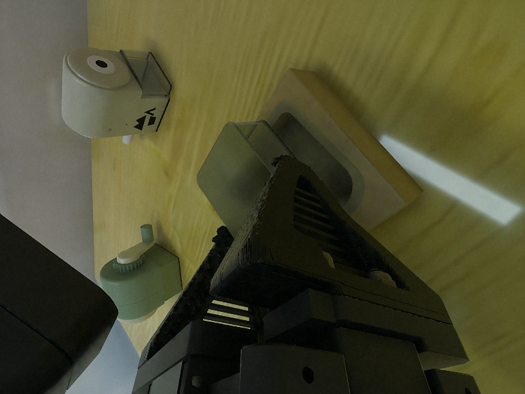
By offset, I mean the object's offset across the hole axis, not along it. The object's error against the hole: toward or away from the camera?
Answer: Away
